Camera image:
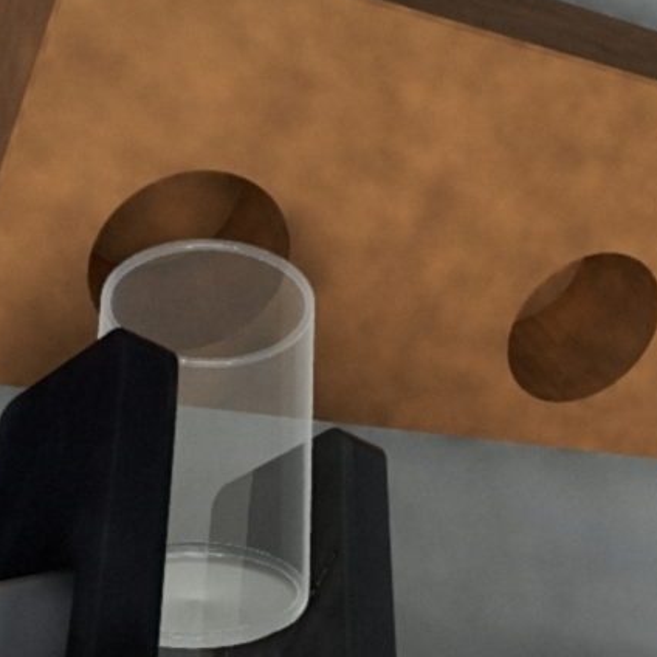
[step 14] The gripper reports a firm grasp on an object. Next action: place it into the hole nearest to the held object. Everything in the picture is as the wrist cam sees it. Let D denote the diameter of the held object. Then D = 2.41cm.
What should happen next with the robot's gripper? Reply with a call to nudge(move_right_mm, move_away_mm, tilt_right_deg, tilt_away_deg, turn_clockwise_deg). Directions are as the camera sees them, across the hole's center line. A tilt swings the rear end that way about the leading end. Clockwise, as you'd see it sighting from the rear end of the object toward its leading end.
nudge(0.3, -0.3, 23, -16, 0)
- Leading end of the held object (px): (208, 303)
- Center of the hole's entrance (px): (191, 263)
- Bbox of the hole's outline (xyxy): [87, 170, 289, 350]
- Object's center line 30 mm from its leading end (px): (195, 562)
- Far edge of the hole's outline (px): (227, 337)
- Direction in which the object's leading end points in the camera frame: [-0.03, -0.71, 0.70]
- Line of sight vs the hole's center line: 34°
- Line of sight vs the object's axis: 55°
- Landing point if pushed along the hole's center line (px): (190, 266)
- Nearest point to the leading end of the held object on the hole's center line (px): (209, 300)
